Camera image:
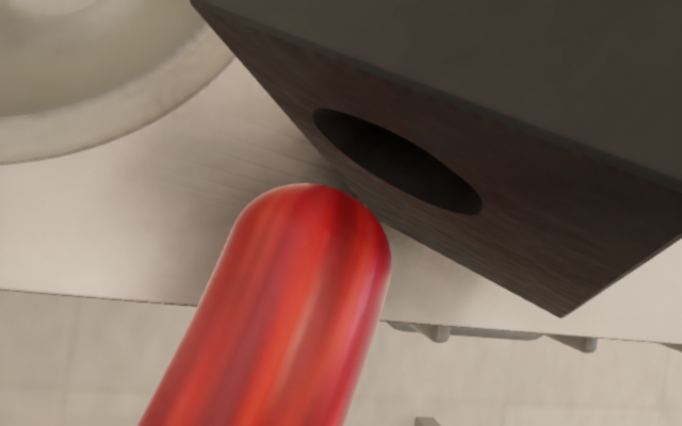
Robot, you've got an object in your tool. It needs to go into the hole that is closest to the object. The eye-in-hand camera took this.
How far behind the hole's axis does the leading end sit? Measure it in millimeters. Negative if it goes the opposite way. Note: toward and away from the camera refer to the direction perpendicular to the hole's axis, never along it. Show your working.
Leading end at (346, 197), hole at (394, 164)
Gap along the axis ≈ 6.4 mm
Pushed straight in, it lands at (366, 165)
Its miss has a component of 14.4 px away from the viewer
Scale that way ≈ 1.45 px/mm
Offset = 14.4 / 1.45 = 9.9 mm
Answer: 9.9
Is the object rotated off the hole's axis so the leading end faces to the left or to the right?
left
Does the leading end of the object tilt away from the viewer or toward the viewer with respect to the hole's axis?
away
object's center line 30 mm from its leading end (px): (252, 368)
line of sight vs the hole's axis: 76°
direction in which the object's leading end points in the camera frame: [0.47, -0.84, 0.26]
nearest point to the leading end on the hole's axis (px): (371, 202)
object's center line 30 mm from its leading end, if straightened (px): (248, 358)
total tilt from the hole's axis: 10°
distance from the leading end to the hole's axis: 10.6 mm
